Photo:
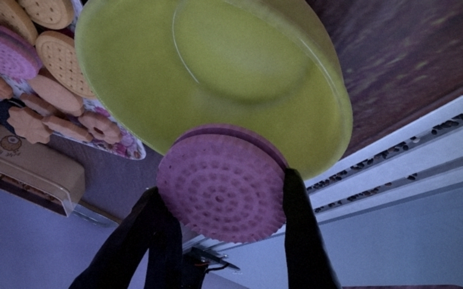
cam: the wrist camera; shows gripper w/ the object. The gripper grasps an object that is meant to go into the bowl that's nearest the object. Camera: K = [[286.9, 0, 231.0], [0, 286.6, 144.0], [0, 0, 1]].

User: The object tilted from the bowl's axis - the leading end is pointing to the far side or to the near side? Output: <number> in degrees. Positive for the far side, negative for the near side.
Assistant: 23

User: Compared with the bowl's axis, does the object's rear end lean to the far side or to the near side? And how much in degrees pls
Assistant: 23° to the near side

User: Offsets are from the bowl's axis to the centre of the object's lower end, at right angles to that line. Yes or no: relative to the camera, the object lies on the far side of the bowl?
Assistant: No

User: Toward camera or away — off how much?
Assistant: 6.1 mm toward the camera.

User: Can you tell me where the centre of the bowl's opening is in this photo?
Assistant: (205, 118)

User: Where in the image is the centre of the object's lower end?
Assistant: (228, 177)

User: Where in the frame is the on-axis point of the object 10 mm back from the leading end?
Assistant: (221, 196)

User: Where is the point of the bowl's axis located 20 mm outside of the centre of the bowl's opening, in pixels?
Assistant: (186, 157)

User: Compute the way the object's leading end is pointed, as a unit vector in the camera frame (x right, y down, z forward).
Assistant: [0.23, -0.55, 0.80]

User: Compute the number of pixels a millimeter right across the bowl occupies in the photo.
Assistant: 2.3

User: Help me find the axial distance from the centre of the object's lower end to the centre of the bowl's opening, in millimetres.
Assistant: 23.8

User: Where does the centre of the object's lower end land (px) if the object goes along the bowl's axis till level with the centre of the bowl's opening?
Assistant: (246, 127)
